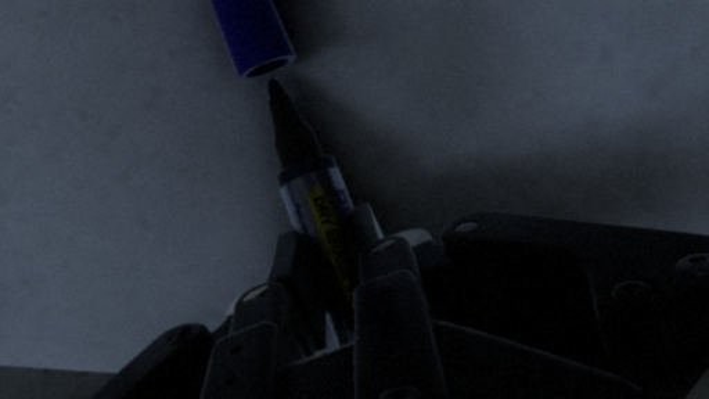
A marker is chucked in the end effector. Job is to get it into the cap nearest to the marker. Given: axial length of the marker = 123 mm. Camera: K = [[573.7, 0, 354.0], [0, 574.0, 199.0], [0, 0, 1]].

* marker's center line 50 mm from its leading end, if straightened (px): [332, 228]
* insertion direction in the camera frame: [-0.37, -0.93, -0.06]
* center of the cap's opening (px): [267, 67]
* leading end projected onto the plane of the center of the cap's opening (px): [268, 71]

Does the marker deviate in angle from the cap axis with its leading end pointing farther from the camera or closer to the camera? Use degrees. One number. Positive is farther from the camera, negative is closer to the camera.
13

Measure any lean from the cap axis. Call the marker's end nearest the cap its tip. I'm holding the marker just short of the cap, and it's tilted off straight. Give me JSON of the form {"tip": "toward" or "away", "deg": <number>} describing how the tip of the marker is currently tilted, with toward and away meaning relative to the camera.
{"tip": "away", "deg": 13}
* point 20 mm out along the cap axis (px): [292, 129]
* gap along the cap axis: 2.6 mm
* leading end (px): [271, 79]
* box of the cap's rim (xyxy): [246, 58, 288, 77]

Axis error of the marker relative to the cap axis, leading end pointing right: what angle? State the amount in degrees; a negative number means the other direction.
1

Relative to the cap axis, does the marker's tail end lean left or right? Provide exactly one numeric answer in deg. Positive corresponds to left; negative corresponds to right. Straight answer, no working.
1
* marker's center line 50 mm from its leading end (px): [328, 228]
